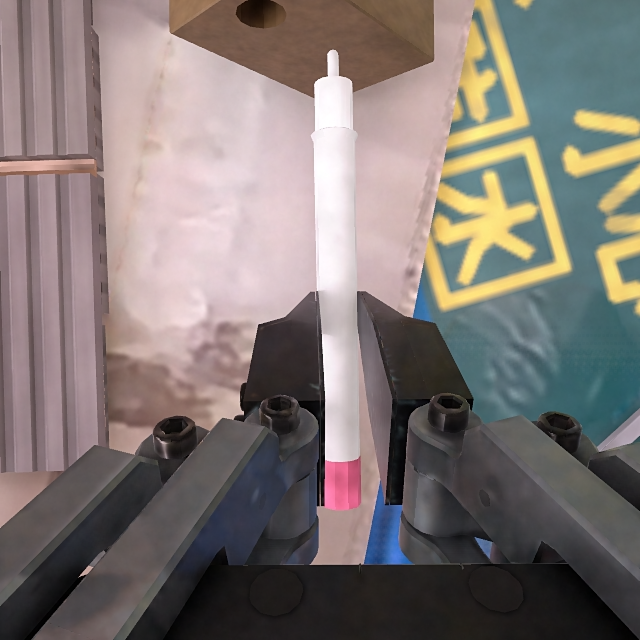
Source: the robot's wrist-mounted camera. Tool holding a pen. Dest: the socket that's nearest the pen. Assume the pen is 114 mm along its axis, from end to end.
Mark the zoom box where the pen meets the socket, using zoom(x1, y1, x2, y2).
zoom(150, 0, 460, 310)
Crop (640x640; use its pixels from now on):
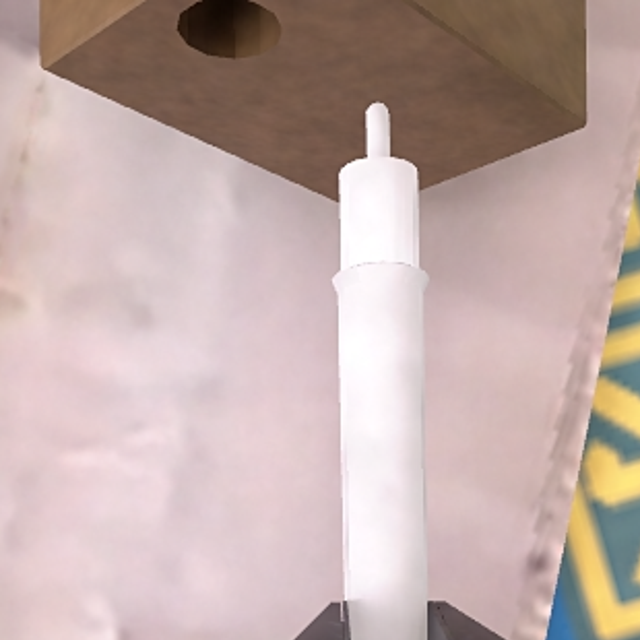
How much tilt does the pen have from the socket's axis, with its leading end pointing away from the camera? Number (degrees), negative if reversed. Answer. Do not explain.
-2
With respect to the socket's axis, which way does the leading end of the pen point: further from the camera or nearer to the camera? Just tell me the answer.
nearer
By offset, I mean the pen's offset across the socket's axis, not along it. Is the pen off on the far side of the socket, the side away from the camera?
Yes
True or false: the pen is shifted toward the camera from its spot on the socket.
False
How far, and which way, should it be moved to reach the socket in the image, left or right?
17.6 mm left
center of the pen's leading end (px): (377, 103)
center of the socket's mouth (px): (229, 29)
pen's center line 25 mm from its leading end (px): (381, 311)
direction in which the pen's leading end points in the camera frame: [-0.02, -1.00, -0.02]
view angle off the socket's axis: 60 deg
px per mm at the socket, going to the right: 8.4
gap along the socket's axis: 7.7 mm
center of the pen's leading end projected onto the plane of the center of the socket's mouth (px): (376, 40)
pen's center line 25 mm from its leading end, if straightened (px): (379, 309)
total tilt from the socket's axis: 2 deg
